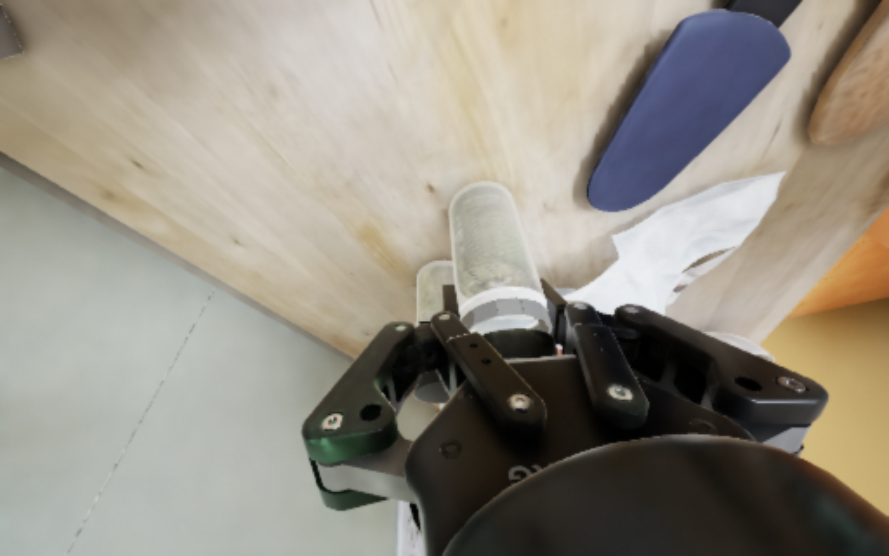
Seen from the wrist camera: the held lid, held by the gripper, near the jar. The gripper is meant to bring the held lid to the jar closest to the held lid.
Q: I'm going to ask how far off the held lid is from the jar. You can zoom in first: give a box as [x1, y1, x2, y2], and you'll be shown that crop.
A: [410, 240, 590, 420]
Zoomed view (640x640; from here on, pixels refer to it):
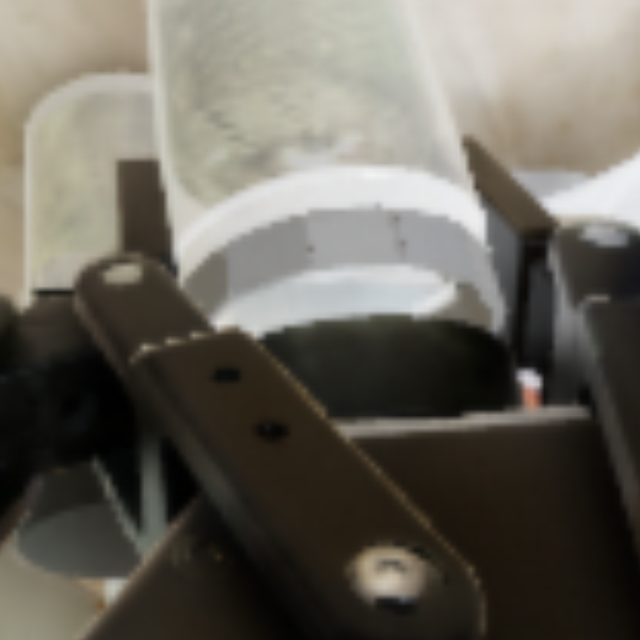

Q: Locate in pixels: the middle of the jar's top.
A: (341, 346)

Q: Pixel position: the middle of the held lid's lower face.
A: (334, 393)

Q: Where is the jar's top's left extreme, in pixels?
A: (187, 372)

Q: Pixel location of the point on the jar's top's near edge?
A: (326, 265)

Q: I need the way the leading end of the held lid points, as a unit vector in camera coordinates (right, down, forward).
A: [-0.07, -0.80, 0.59]

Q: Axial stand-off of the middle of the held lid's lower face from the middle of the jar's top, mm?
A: 3.1 mm

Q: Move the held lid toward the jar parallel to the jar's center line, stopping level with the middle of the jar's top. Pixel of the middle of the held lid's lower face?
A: (329, 373)

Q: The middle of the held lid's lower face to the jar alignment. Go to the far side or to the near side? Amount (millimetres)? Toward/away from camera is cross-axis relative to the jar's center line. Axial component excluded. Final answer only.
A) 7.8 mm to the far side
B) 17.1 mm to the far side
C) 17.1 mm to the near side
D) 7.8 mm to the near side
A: D

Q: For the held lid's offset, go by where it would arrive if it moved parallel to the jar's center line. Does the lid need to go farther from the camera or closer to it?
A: Closer to the camera, by 7.8 mm.

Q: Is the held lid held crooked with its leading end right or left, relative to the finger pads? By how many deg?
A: Unclear from this view: probably between 28.0 deg left and 18.0 deg right. I'd look again from closer, or from another side.

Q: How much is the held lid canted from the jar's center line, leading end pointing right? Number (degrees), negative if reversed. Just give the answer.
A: 0.4

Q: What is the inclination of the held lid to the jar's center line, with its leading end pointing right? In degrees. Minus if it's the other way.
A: 0.4

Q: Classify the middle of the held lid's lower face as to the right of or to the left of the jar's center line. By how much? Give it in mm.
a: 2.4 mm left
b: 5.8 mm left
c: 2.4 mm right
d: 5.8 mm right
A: a

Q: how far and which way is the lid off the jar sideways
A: 2.4 mm left

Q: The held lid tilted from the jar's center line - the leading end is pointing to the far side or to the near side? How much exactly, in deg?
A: 3.3 deg to the near side

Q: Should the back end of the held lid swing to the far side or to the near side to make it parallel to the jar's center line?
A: Near side

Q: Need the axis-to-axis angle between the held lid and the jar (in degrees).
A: 3.3
